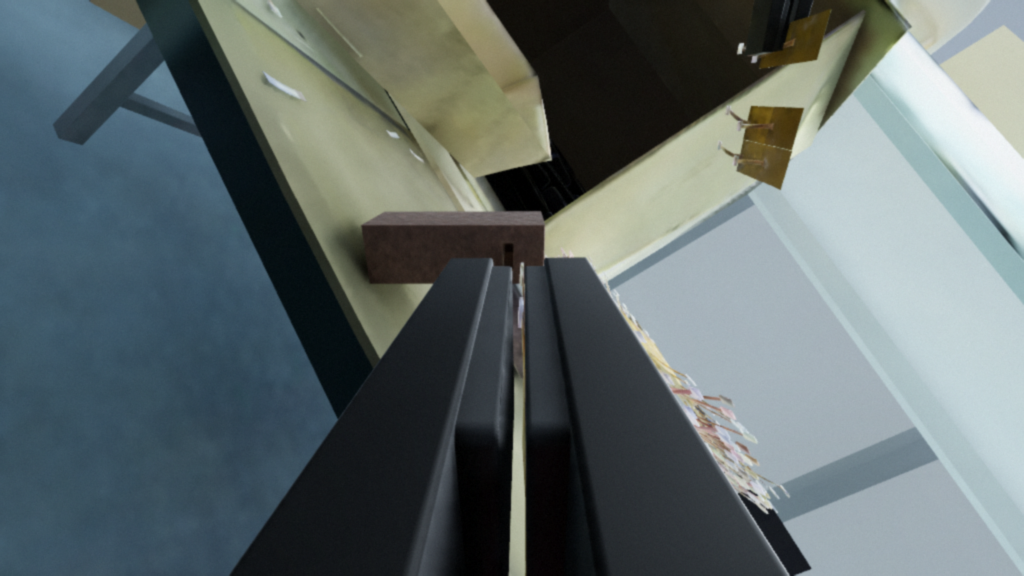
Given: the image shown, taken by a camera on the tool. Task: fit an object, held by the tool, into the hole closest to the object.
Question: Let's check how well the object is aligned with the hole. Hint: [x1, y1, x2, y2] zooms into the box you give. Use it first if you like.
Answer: [460, 210, 560, 310]
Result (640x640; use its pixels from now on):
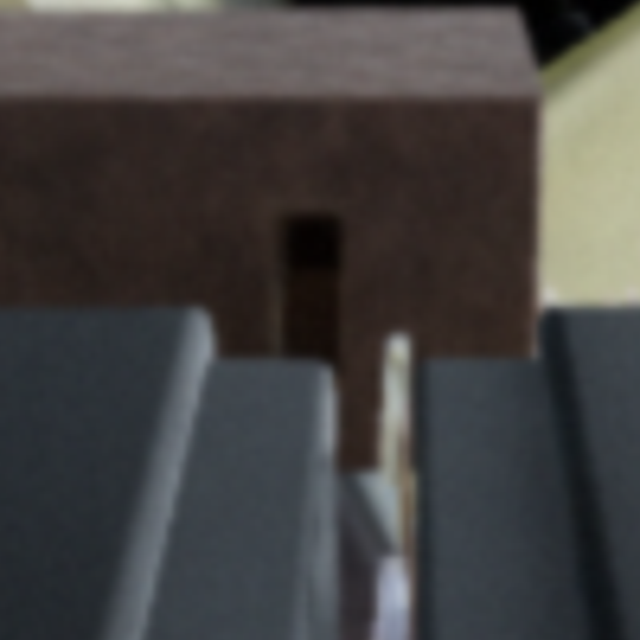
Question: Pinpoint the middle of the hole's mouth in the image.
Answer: (307, 297)
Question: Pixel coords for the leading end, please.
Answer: (393, 393)
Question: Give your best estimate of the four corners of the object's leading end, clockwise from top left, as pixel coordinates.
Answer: (389, 335), (407, 336), (397, 451), (380, 449)
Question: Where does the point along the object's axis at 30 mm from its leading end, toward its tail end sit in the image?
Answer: (399, 586)
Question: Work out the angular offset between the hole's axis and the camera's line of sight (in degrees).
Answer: 17°
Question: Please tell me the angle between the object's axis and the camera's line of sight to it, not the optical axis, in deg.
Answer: 18°
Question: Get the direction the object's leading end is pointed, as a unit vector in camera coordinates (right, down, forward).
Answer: [0.01, -0.34, 0.94]
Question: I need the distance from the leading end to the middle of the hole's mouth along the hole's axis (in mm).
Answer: 2.3 mm
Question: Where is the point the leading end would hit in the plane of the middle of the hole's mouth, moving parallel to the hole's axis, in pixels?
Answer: (393, 381)
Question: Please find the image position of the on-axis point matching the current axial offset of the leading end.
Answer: (306, 308)
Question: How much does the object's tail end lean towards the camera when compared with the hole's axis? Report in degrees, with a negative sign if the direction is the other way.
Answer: +1
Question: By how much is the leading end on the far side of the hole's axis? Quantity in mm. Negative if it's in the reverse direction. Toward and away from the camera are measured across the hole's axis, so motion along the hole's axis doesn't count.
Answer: +5.1
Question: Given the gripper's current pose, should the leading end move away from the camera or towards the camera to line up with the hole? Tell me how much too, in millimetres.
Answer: towards, 5.1 mm
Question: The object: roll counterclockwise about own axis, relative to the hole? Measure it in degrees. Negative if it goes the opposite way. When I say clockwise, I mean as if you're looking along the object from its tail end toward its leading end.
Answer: -4
